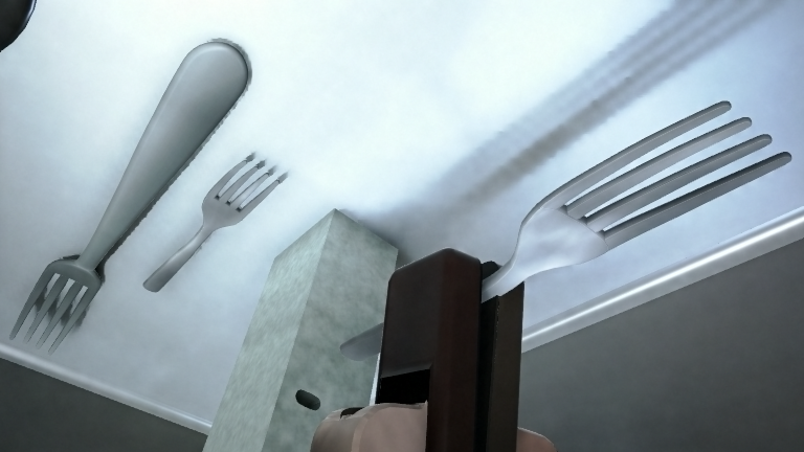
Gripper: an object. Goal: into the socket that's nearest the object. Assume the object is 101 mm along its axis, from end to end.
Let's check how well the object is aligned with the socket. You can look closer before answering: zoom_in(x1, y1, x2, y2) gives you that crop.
zoom_in(230, 252, 430, 452)
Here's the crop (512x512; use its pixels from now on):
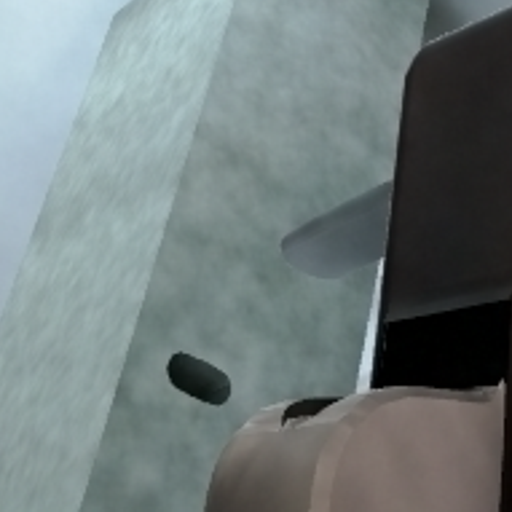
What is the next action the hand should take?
Swing the object's rear end 10 degrees to the far side, pivoting on its leading end. Shift the object 6 mm toward the bottom of the picture. Then guide it straight in.
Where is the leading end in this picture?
[302, 261]
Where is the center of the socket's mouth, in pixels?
[199, 379]
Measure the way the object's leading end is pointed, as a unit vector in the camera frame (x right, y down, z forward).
[-0.53, 0.40, 0.74]
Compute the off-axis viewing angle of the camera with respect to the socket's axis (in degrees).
35
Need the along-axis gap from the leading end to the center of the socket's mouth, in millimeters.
22
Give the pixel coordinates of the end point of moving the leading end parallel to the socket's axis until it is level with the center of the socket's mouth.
[177, 329]
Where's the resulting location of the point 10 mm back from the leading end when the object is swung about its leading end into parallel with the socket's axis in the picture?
[367, 226]
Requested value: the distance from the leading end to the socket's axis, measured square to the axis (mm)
6
